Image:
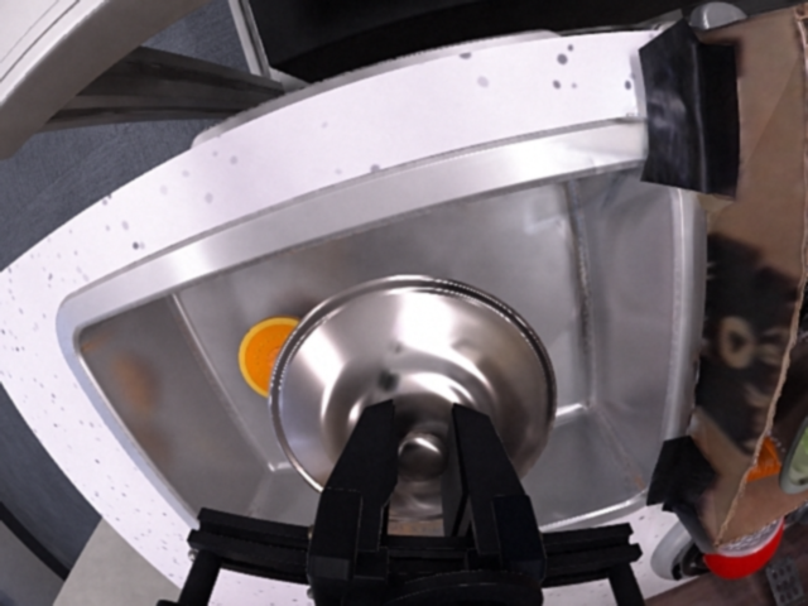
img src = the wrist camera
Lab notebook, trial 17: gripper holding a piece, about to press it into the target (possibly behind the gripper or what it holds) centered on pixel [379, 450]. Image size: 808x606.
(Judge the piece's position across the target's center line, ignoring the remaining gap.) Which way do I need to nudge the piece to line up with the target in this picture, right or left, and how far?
Left, 10 mm
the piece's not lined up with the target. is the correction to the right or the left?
to the left
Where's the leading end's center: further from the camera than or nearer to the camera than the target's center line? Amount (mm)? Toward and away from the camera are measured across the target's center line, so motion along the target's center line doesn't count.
24 mm nearer
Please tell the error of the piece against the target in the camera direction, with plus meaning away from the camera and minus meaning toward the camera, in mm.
-24 mm
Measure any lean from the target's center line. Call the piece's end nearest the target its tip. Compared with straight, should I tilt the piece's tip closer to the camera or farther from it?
Closer to the camera.
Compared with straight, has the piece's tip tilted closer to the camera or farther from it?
Farther from the camera.
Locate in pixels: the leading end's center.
(412, 417)
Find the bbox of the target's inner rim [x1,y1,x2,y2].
[63, 155, 675, 561]
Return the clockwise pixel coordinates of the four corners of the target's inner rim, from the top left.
(63, 332), (675, 155), (652, 496), (236, 561)
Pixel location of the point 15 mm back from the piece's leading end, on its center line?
(413, 446)
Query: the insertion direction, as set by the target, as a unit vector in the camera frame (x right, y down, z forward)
[0.02, -0.41, 0.91]
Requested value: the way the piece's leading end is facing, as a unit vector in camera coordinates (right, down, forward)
[0.01, -0.27, 0.96]
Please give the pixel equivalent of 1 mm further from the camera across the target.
1.9
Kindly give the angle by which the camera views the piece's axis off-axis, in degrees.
32
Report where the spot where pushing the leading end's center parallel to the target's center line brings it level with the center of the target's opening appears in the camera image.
(413, 399)
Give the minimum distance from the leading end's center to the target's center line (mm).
26
